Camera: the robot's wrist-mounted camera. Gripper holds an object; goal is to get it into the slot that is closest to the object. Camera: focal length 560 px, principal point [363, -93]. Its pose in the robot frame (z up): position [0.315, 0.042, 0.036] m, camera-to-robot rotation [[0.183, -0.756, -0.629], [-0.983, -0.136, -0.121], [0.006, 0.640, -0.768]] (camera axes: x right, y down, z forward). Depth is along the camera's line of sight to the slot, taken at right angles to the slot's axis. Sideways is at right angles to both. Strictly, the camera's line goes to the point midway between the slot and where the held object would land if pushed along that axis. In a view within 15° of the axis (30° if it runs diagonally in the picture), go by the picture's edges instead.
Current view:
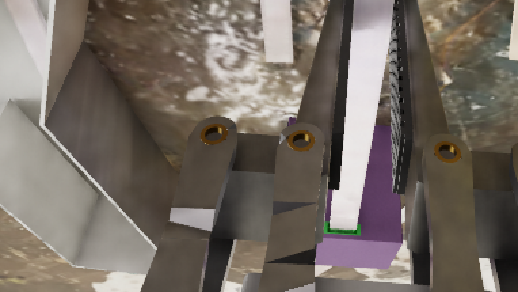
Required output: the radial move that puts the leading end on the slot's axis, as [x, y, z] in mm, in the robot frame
[0.0, 0.0, 0.5]
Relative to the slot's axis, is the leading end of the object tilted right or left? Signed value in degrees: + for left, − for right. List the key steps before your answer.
Leading end at [342, 226]
50 mm back along its center line: [348, 189]
If it were straight, that would be at [358, 188]
The difference has a component of 9.1 px left
At about 1.95 px/mm, that's 9.1 / 1.95 = 4.7 mm
Its back end leans asin(4.7 / 50) = 5° that way, so its leading end points right
Final answer: -5
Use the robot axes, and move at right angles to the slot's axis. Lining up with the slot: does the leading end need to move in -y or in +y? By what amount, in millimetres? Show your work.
Move right ≈ 0.2 mm, along [0.00, -0.93, 0.37]
Move away from the camera ≈ -0.5 mm, along [0.00, -0.37, -0.93]
y: 0.2 × -0.93 + -0.5 × -0.37 = 0.0 mm
Final answer: 0.0 mm
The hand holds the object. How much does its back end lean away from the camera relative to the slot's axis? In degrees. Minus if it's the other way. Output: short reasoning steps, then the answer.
If it were straight, the object would be seen about 22° from end-on
It's seen about 20° from end-on
Its back end leans 22 - 20 = 2° towards the camera, so its leading end points away from the camera
Final answer: -2
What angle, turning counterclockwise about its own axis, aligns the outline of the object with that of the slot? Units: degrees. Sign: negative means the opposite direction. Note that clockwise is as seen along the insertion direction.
1
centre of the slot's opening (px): [342, 228]
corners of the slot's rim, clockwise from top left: [327, 223], [357, 225], [357, 234], [327, 232]
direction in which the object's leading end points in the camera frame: [-0.08, 0.76, 0.65]
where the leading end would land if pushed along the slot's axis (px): [342, 227]
